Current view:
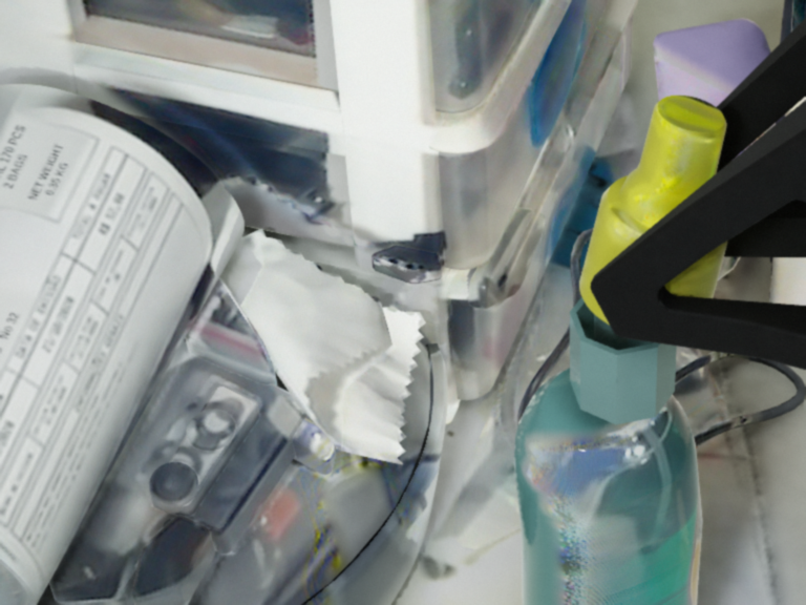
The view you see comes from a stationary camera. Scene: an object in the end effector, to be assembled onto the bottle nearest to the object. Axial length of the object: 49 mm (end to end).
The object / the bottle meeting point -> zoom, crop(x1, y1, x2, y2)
crop(420, 0, 790, 370)
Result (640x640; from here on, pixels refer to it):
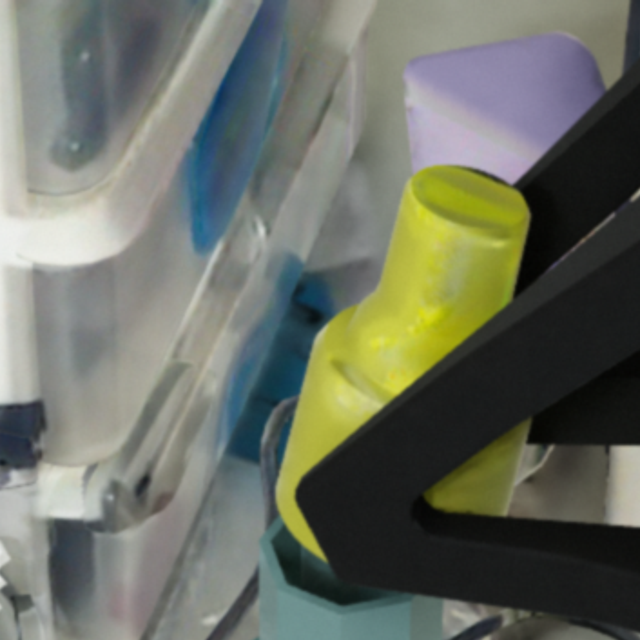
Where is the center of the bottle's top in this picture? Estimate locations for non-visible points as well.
(351, 548)
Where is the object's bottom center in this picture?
(385, 520)
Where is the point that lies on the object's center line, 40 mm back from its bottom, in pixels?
(455, 258)
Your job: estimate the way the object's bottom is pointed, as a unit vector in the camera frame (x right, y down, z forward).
[-0.15, 0.79, 0.59]
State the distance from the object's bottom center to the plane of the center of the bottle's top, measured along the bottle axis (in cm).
0.3 cm
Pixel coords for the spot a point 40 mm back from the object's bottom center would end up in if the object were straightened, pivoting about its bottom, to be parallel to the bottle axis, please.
(392, 281)
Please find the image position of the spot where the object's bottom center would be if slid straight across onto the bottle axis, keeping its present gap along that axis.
(351, 529)
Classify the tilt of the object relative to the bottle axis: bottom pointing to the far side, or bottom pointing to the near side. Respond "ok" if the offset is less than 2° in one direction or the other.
near side
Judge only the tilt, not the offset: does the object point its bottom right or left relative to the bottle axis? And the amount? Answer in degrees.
left, 11°
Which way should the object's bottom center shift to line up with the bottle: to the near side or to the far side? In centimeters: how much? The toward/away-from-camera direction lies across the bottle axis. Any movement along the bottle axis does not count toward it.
near side, 0.2 cm
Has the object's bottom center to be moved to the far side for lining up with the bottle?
no
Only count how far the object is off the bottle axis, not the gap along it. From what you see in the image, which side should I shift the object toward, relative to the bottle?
The left
